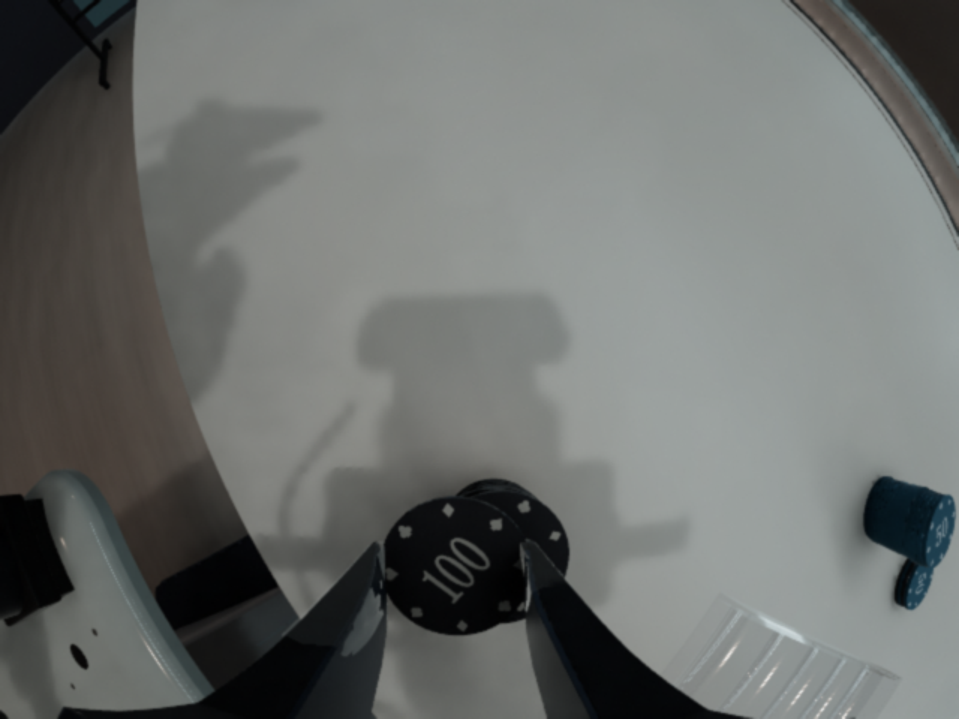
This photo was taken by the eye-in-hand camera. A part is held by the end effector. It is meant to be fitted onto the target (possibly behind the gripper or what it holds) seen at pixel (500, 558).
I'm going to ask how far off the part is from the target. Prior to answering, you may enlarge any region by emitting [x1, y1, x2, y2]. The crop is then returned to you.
[240, 289, 670, 719]
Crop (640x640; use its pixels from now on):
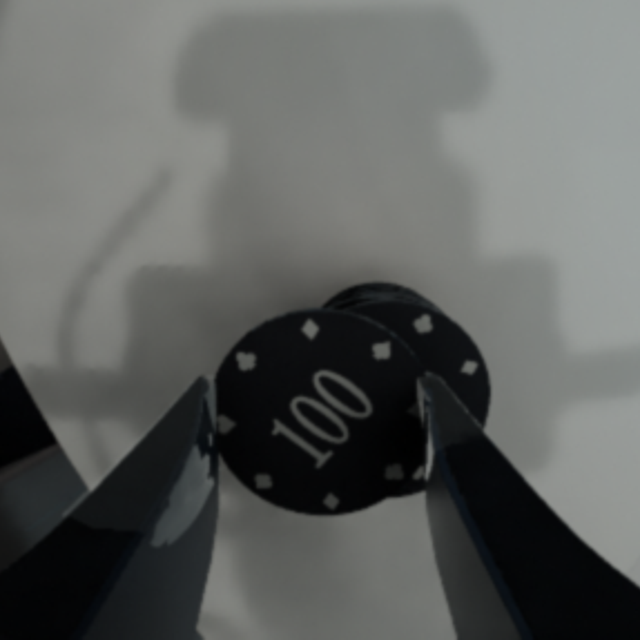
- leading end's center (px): [321, 413]
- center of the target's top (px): [388, 400]
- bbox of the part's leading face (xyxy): [212, 308, 432, 507]
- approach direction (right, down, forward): [-0.02, 0.14, 0.99]
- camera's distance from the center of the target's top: 11.9 cm
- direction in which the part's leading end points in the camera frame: [-0.01, 0.15, 0.99]
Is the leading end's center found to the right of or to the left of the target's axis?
left
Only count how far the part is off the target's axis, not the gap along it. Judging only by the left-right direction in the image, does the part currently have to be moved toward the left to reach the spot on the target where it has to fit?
No
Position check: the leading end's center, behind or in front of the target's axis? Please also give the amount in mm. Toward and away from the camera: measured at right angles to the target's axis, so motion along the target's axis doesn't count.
0.8 mm in front
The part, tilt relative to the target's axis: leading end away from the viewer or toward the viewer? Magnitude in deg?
1° away
